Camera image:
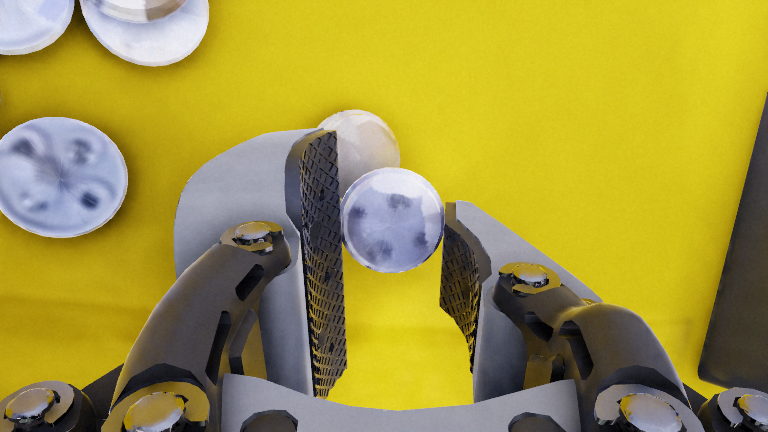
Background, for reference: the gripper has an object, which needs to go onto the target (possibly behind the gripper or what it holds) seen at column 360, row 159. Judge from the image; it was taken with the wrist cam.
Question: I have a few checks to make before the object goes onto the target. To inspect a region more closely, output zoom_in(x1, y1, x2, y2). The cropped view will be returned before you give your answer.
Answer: zoom_in(170, 70, 510, 410)
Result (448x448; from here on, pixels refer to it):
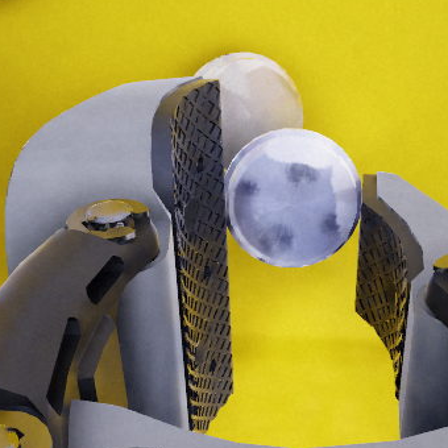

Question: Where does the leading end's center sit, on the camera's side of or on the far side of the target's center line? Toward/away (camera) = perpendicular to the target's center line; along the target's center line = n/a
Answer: Far side

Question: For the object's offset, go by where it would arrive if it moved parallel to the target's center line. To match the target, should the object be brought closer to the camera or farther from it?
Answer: Closer

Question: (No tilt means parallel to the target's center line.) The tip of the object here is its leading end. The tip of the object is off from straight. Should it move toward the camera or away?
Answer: toward

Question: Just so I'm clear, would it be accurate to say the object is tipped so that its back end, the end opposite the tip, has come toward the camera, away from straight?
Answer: Yes

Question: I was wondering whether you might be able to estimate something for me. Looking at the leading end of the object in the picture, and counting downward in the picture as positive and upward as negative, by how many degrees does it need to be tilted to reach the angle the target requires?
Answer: +10°

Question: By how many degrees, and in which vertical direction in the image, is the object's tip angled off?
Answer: 10° up
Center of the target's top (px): (251, 117)
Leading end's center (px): (291, 196)
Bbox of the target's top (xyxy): [195, 58, 303, 175]
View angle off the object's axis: 14°
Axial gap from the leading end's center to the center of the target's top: 13.1 mm
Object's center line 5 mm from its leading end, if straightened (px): (302, 200)
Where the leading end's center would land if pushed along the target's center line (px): (265, 188)
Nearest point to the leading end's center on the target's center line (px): (277, 119)
